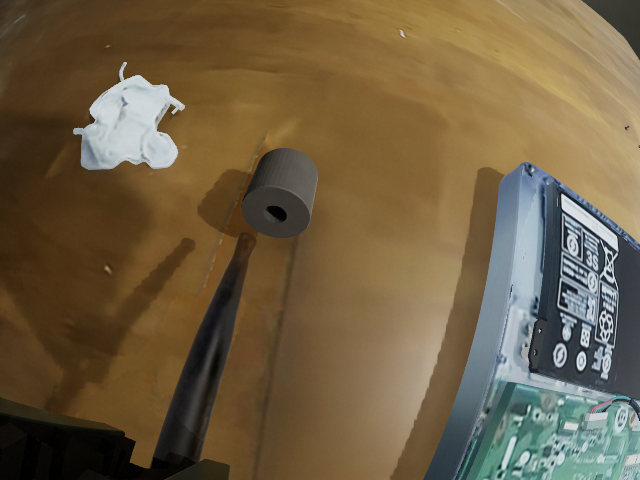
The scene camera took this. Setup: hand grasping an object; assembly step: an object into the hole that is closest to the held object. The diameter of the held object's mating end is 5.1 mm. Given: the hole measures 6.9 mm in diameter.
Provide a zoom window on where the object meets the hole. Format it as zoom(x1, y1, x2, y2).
zoom(120, 140, 340, 360)
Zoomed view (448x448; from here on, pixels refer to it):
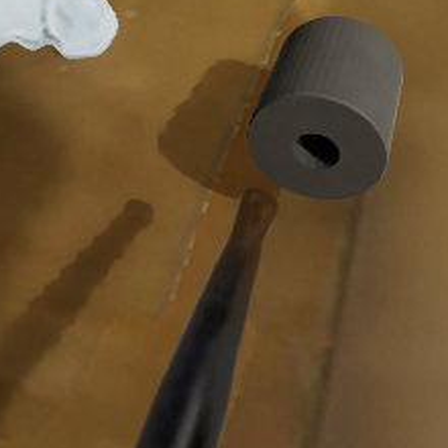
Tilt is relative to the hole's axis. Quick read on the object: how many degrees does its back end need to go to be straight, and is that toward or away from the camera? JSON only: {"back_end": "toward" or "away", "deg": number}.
{"back_end": "away", "deg": 10.1}
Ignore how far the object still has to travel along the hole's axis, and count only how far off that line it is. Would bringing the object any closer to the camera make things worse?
Yes
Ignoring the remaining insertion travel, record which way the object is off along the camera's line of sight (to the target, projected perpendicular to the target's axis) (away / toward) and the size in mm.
Toward, 2.3 mm
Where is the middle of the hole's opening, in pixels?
[315, 151]
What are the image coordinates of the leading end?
[259, 204]
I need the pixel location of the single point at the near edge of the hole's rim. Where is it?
[321, 135]
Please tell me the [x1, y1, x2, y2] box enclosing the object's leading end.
[239, 188, 278, 220]
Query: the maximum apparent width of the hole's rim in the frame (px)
48
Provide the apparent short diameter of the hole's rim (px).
34
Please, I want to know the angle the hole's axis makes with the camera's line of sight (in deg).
45.9
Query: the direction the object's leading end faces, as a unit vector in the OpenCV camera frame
[0.07, -0.62, 0.78]
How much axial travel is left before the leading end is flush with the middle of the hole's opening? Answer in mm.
14.0 mm
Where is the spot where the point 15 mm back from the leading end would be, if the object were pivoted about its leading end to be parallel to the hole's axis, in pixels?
[226, 304]
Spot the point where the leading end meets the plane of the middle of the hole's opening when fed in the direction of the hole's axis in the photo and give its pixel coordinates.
[285, 129]
